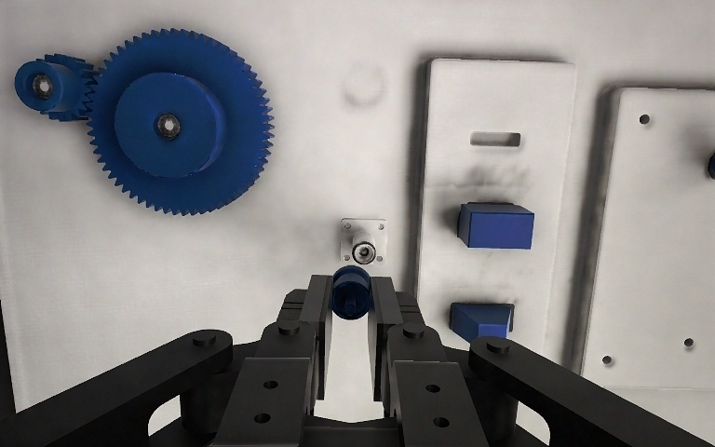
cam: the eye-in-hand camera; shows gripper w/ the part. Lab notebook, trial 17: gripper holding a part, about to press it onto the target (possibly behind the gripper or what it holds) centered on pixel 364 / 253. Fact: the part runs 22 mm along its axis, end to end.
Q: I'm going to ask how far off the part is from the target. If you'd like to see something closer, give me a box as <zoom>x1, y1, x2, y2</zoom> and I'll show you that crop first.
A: <zoom>270, 210, 420, 360</zoom>
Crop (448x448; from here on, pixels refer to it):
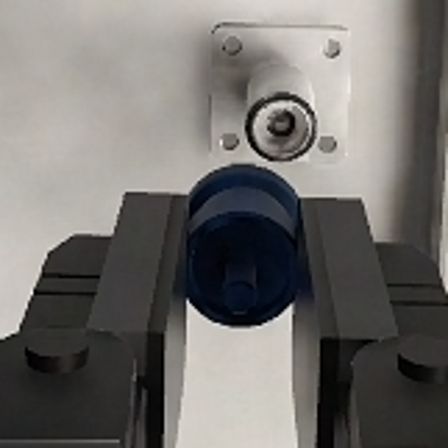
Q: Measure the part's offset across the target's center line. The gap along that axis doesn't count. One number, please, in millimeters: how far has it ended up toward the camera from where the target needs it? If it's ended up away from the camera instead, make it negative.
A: -10.7 mm
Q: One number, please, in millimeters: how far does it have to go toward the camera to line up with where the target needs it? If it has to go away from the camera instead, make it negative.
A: +10.7 mm
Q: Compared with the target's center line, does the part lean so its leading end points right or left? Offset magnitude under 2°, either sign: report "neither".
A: neither
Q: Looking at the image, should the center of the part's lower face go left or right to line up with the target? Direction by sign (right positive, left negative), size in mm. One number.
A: +4.4
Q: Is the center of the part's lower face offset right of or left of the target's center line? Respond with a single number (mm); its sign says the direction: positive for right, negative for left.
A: -4.4
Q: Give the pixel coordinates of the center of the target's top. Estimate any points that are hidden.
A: [281, 128]
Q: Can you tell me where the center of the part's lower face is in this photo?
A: [242, 221]
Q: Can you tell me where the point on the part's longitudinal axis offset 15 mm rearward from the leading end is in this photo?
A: [240, 272]
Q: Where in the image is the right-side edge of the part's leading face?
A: [305, 222]
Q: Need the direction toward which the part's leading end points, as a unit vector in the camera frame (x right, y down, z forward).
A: [0.00, -0.23, 0.97]
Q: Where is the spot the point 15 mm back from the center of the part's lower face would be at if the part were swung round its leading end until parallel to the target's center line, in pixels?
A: [241, 270]
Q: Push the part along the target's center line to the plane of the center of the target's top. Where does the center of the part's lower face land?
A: [243, 216]
